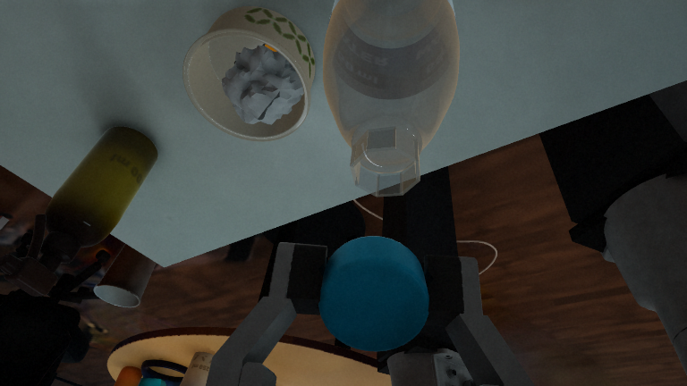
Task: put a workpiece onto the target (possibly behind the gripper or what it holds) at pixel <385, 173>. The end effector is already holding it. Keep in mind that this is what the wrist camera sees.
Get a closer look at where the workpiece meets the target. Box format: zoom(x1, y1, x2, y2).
zoom(260, 120, 520, 380)
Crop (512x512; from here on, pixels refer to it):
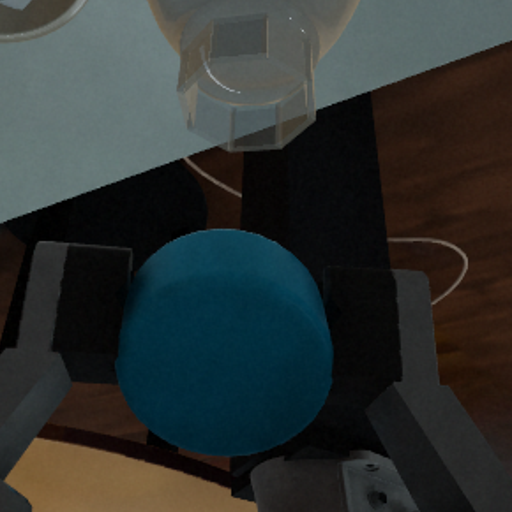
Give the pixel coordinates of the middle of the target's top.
(246, 105)
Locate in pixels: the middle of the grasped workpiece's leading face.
(223, 313)
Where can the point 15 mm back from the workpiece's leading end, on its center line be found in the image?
(223, 372)
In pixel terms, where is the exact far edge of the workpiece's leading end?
(221, 394)
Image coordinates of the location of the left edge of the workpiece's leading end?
(125, 309)
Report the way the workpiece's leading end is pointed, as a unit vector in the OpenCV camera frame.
[0.06, -0.35, 0.93]
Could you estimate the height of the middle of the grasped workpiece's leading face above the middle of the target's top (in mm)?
37.0 mm
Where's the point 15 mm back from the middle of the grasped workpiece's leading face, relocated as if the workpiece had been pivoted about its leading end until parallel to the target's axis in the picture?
(217, 403)
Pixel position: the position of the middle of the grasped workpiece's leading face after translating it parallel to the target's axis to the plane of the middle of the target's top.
(232, 143)
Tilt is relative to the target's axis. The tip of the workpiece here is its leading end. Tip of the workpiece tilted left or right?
Left
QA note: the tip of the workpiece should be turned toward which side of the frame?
Right
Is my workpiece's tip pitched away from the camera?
Yes.
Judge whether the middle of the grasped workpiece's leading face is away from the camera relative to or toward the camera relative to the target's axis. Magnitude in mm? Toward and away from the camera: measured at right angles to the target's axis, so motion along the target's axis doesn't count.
away, 10.1 mm
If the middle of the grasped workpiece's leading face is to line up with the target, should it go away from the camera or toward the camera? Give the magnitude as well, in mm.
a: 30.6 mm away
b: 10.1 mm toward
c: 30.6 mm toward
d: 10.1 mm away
b
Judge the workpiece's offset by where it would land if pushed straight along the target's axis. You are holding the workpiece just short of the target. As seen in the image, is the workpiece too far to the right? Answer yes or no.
No
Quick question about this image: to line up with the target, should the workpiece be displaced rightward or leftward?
It should be displaced rightward.
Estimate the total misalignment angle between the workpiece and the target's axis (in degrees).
26 degrees
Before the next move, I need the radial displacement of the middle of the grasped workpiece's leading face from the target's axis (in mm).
10.3 mm
